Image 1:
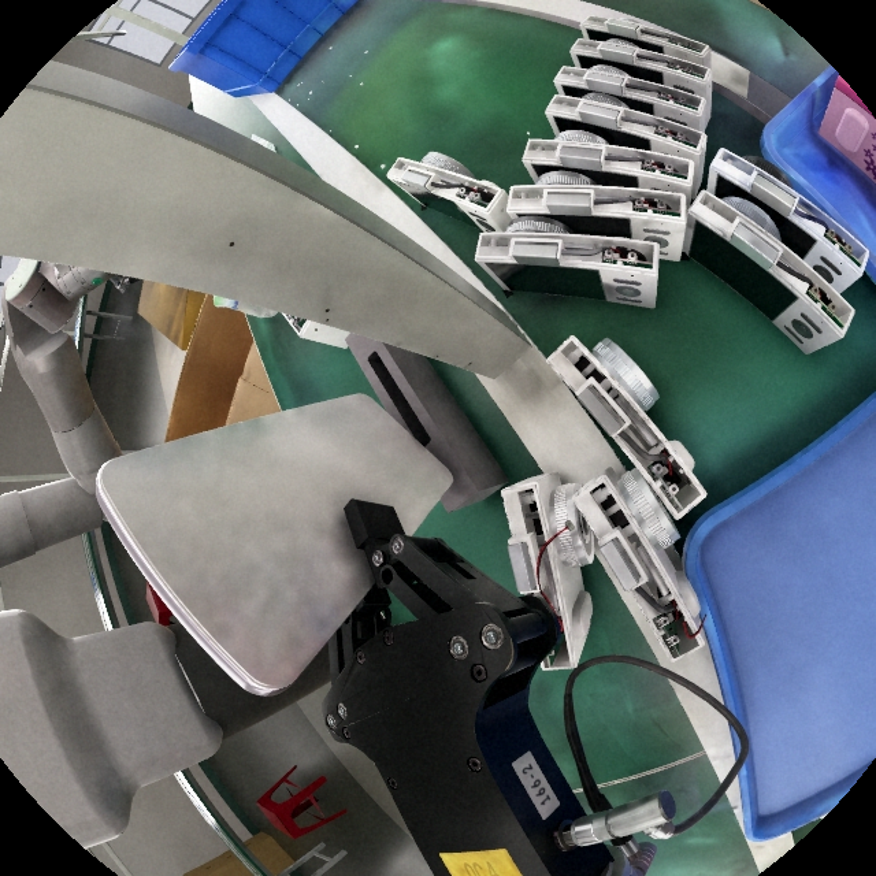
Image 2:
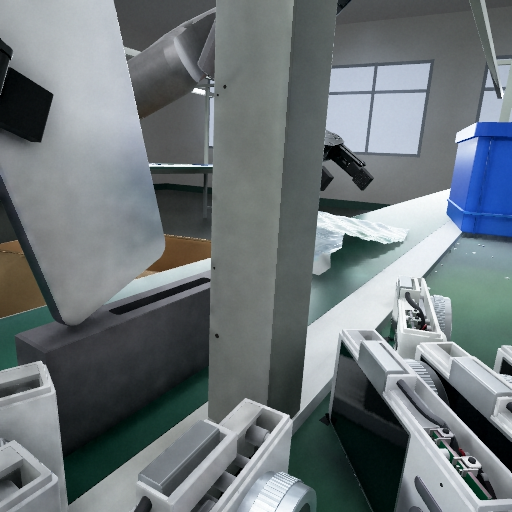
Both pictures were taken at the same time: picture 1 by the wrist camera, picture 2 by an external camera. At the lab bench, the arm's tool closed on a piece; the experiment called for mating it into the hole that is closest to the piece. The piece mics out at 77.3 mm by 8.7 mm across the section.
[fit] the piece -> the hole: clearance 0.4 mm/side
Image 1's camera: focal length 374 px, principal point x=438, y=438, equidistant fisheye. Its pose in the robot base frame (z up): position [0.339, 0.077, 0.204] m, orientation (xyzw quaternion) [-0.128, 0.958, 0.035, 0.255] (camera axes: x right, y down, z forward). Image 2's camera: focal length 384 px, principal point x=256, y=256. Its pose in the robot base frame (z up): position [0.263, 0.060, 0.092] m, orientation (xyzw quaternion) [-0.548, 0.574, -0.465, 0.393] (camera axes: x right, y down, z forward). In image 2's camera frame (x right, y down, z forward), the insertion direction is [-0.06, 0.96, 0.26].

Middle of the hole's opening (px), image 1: x=396, y=396
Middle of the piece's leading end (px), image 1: x=406, y=437
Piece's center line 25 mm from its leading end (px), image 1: x=389, y=447
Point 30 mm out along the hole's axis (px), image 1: x=367, y=392
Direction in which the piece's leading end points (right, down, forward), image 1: [0.28, -0.21, 0.94]
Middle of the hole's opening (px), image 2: x=167, y=293
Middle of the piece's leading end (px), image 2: x=120, y=286
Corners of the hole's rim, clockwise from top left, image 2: x=106, y=310, x=203, y=276, x=214, y=280, x=118, y=315
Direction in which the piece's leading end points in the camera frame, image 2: [0.06, 0.85, 0.52]
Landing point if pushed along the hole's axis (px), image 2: x=120, y=307
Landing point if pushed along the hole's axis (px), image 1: x=417, y=437

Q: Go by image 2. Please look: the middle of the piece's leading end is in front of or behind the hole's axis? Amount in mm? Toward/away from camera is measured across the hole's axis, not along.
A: In front, 18 mm

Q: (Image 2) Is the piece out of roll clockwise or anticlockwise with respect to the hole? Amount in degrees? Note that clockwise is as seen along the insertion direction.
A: Anticlockwise, 9 deg

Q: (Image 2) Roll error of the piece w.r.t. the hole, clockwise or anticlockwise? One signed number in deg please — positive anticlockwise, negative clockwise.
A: 9

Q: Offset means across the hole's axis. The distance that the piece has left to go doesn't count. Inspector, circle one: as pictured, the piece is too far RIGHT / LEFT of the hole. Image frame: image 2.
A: Left

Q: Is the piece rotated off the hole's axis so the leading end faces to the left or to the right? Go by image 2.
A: Right

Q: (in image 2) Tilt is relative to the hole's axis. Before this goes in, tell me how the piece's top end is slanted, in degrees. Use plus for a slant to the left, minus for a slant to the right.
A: +11°

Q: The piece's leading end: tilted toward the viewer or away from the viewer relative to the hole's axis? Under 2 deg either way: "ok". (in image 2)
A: Away
